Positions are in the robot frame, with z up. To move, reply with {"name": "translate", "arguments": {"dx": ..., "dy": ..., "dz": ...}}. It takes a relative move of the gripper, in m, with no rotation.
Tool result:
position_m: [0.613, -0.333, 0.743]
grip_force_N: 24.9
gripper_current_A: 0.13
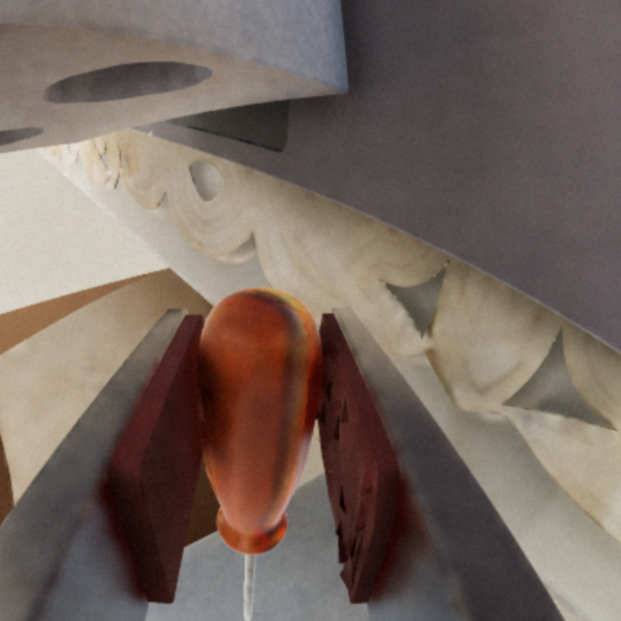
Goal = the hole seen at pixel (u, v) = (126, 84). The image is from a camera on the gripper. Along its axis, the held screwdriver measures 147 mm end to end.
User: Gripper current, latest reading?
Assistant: 0.13 A

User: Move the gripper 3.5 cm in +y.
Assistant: {"name": "translate", "arguments": {"dx": 0.000, "dy": 0.035, "dz": 0.000}}
